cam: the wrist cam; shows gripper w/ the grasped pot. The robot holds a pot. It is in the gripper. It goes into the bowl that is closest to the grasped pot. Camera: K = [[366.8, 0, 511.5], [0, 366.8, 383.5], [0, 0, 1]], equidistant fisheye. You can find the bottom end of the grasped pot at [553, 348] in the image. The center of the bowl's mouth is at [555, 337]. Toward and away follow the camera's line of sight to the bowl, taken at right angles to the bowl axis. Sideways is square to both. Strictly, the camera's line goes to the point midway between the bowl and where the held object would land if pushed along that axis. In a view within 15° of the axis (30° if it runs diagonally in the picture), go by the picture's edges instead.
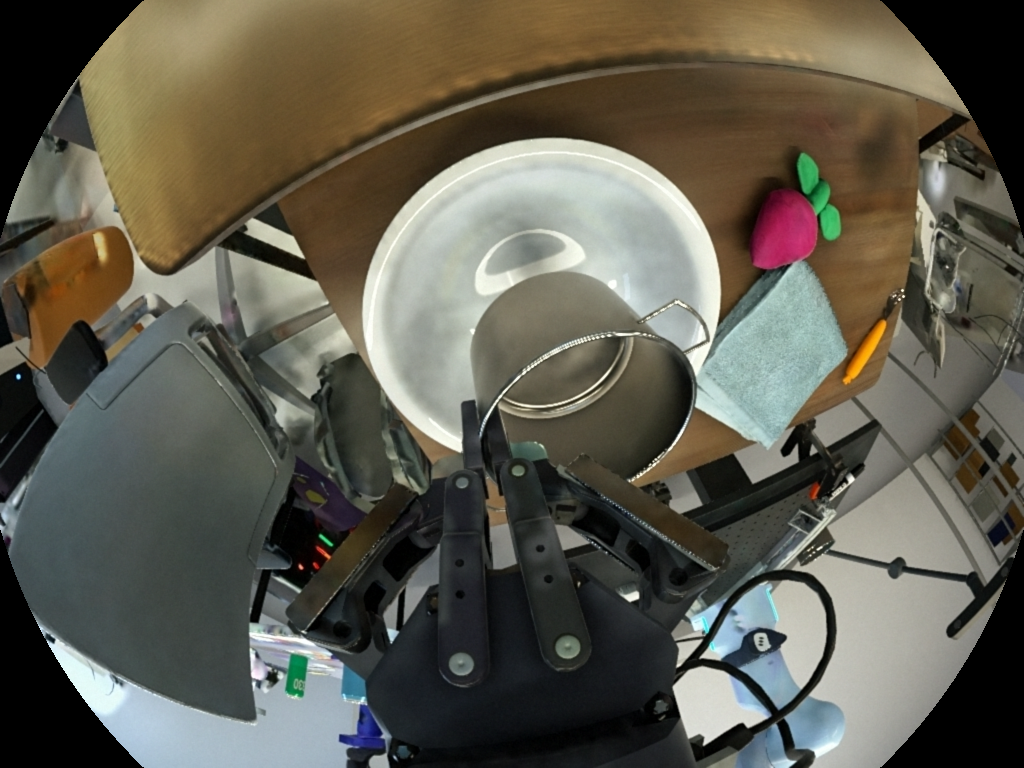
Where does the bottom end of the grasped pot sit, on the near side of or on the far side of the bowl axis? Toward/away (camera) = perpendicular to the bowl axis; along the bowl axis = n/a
Far side

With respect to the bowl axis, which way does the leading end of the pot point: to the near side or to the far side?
Near side

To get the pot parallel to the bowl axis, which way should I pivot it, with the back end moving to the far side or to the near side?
Near side

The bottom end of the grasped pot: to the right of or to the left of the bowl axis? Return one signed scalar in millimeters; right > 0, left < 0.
-2.9

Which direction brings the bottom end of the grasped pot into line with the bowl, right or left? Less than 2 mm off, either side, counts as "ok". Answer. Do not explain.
Right

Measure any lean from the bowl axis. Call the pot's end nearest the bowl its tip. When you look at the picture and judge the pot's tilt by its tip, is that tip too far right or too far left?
The tip is too far left.

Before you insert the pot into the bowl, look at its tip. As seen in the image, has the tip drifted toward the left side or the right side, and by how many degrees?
The left side, 5 degrees
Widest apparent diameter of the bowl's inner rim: 336 px
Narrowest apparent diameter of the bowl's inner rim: 298 px
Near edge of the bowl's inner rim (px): [490, 166]
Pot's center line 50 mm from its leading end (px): [583, 409]
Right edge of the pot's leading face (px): [628, 318]
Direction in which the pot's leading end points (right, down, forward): [-0.18, -0.60, 0.78]
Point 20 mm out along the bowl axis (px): [562, 356]
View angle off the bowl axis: 31 degrees
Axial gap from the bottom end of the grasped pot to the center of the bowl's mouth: 6.4 mm
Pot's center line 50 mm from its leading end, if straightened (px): [573, 409]
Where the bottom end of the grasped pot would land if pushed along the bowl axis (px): [551, 342]
